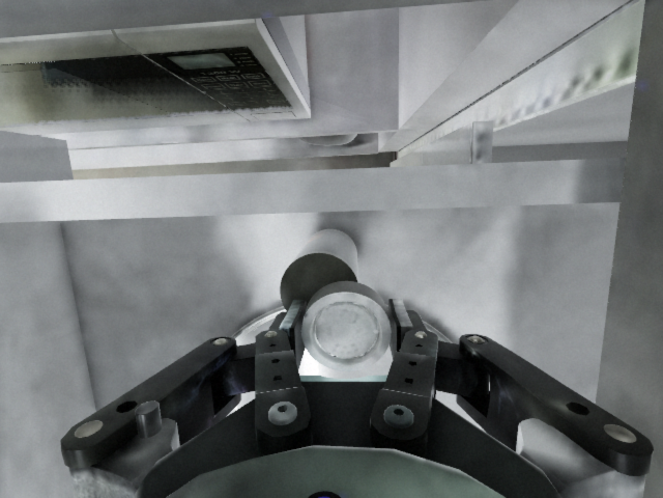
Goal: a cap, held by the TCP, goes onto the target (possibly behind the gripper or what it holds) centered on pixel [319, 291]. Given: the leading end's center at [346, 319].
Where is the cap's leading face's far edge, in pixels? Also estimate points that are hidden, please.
[341, 354]
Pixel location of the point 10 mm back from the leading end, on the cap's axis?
[346, 330]
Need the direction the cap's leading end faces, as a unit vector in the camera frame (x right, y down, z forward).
[0.06, -0.31, 0.95]
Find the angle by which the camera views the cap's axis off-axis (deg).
30 deg
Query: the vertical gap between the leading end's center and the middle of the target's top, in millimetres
8.9 mm
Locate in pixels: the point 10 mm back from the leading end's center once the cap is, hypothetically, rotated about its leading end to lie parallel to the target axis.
[346, 328]
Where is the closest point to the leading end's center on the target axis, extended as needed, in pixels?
[317, 297]
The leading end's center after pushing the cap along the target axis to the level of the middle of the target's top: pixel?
[346, 312]
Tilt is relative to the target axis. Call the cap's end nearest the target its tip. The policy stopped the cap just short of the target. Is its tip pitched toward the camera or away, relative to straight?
Its tip is pitched toward the camera.
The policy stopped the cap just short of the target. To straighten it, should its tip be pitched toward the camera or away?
Its tip should be pitched away from the camera.
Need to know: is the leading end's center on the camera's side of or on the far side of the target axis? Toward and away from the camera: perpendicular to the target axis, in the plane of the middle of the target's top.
Far side
